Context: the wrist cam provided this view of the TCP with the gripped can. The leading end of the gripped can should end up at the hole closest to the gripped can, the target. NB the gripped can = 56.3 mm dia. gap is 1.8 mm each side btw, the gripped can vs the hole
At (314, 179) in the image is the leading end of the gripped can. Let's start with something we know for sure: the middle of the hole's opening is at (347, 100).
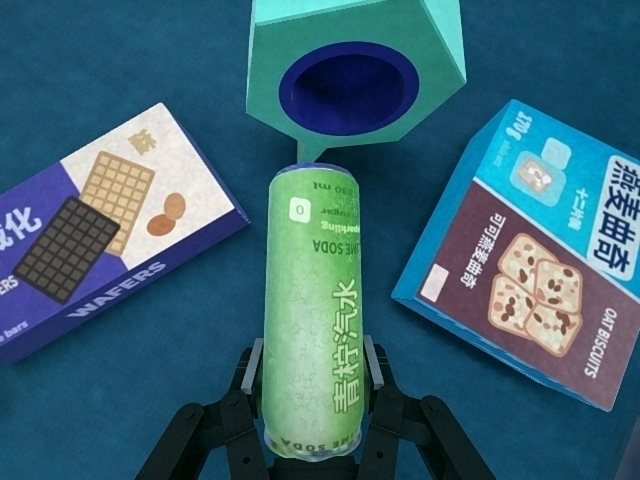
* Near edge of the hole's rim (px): (351, 54)
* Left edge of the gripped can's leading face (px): (275, 179)
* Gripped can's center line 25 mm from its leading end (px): (314, 217)
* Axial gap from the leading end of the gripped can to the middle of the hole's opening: 3.12 cm
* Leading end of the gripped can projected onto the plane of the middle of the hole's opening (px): (314, 134)
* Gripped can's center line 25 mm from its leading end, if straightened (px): (314, 217)
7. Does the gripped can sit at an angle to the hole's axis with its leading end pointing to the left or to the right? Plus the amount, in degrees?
0°
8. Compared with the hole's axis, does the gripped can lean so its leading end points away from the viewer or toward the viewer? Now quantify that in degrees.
1° away
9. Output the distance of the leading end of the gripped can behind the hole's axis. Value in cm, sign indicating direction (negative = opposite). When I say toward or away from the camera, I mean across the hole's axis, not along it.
3.35
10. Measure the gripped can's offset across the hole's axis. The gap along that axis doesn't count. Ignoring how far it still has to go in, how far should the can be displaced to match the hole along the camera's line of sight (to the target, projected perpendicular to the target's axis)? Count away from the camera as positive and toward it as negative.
-33.5 mm
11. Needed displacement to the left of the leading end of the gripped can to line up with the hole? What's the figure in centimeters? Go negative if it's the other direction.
-1.95
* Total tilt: 1°
